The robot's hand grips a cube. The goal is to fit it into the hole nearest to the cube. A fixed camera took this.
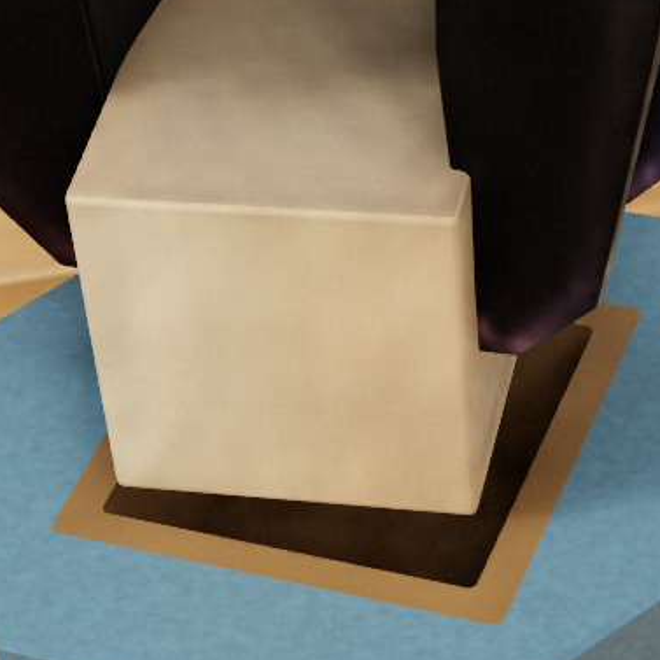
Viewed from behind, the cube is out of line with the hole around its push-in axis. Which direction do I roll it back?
Clockwise
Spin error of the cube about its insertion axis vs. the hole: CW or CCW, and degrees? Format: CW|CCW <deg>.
CCW 8.0
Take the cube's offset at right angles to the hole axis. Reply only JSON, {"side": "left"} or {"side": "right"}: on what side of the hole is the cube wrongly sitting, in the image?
{"side": "left"}
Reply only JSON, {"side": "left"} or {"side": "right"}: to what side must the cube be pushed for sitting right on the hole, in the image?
{"side": "right"}
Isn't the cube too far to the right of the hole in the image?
No
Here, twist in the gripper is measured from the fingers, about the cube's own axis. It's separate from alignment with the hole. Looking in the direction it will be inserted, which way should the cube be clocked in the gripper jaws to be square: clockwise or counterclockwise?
Clockwise
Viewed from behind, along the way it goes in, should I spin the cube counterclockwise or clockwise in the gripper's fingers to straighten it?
clockwise
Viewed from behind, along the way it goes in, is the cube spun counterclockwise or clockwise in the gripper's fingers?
counterclockwise
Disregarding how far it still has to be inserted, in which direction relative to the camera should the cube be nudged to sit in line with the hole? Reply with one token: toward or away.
toward
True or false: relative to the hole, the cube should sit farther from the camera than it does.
False
